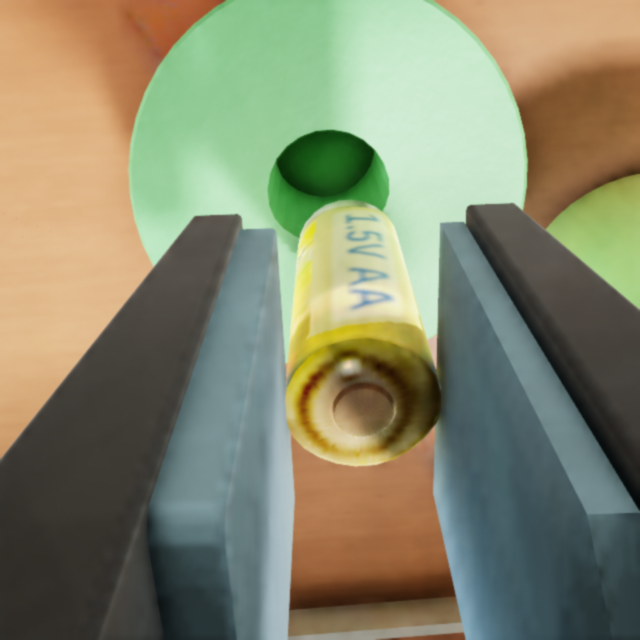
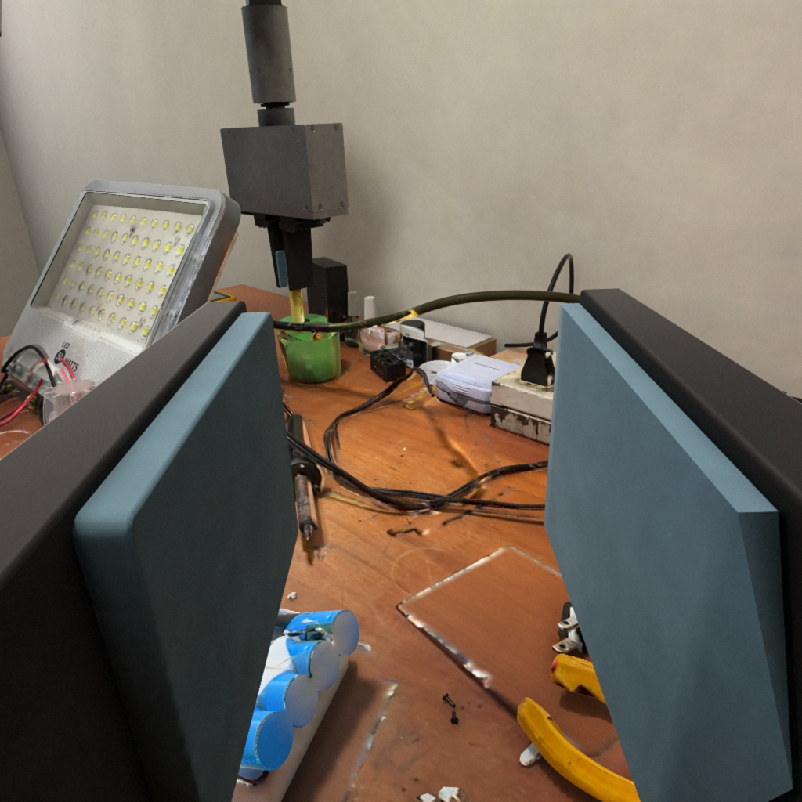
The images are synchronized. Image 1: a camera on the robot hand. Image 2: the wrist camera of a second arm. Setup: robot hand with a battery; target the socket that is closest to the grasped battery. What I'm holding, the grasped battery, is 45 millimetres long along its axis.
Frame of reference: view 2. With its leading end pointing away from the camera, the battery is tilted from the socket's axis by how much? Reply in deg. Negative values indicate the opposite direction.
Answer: 0
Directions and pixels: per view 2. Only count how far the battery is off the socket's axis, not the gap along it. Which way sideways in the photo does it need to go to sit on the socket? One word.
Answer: right
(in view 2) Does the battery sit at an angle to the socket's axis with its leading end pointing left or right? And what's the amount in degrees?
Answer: right, 1°
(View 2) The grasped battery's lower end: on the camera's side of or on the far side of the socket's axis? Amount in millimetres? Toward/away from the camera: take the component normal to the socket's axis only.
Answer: camera's side, 6.4 mm
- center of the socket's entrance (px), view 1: (328, 191)
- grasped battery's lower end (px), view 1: (348, 246)
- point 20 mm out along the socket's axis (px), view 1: (332, 233)
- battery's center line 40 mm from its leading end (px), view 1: (362, 383)
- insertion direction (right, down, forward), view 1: [-0.01, -0.40, 0.92]
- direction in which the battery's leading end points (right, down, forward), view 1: [0.00, -0.41, 0.91]
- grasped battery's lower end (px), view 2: (298, 321)
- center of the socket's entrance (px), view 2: (302, 320)
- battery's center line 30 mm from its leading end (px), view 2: (295, 295)
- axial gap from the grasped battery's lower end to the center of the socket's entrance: 1.3 mm
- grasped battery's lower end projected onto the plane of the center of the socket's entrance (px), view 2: (298, 322)
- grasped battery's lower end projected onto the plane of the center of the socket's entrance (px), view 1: (347, 243)
